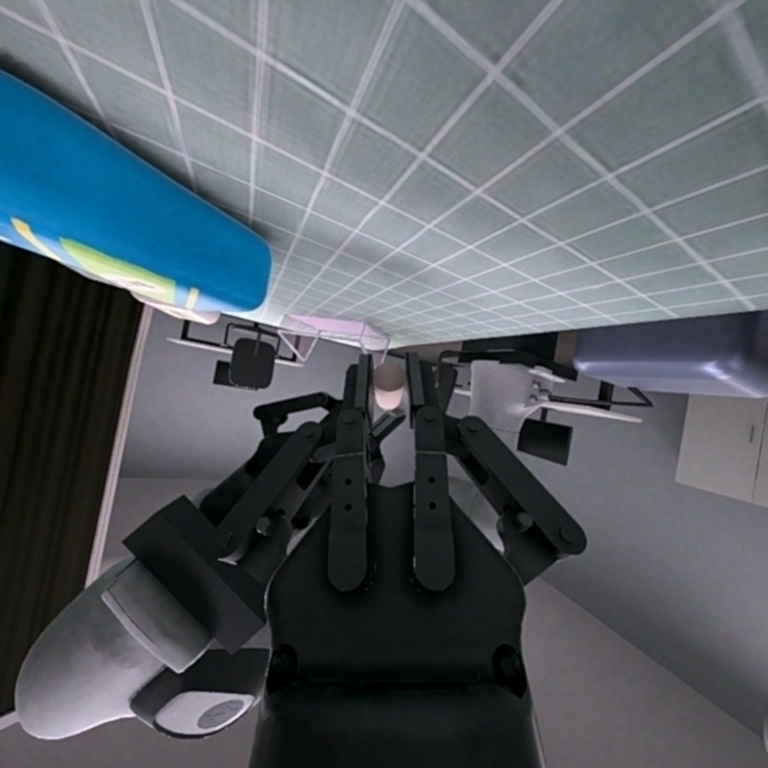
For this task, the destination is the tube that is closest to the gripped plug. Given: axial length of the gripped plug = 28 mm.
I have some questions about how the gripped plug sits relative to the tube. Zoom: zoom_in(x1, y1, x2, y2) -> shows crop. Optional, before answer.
zoom_in(350, 340, 450, 440)
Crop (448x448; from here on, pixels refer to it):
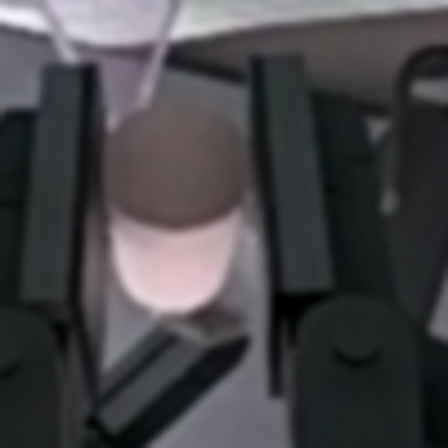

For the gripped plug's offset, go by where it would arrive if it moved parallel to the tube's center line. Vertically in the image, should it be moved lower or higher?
Lower

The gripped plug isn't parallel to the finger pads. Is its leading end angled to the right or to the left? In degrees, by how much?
left, 4 deg

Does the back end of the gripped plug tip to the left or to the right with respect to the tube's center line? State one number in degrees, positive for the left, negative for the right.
4

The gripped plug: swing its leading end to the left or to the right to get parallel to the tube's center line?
left

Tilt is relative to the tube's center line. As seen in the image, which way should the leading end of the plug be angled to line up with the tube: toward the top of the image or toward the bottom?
top

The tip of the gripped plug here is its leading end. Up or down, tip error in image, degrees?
Down 31°
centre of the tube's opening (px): [210, 277]
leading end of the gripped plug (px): [172, 264]
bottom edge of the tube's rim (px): [210, 335]
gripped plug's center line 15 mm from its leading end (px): [174, 212]
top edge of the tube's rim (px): [210, 220]
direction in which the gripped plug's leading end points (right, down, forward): [0.00, 0.51, 0.86]
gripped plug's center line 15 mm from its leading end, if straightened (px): [184, 270]
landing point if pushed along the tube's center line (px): [168, 262]
